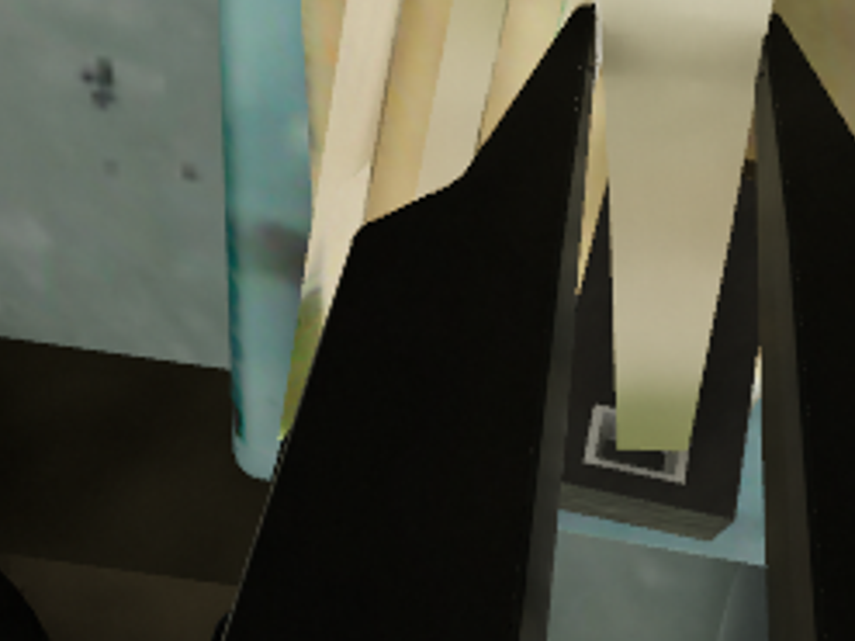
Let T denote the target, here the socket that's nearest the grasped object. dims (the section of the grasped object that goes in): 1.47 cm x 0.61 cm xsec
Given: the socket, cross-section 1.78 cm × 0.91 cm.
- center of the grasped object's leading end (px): [652, 434]
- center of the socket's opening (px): [638, 443]
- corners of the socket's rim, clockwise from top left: [603, 411], [683, 429], [675, 475], [592, 457]
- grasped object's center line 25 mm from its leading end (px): [654, 404]
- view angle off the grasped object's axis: 12°
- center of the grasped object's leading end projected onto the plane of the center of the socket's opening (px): [648, 442]

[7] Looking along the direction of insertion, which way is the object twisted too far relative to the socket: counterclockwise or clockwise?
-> counterclockwise

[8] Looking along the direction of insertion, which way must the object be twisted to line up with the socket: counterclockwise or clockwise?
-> clockwise

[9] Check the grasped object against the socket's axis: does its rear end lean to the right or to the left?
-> left

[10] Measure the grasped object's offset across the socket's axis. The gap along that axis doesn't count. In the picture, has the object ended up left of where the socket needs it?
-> No

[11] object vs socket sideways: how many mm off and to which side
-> 2.0 mm, right
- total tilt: 7°
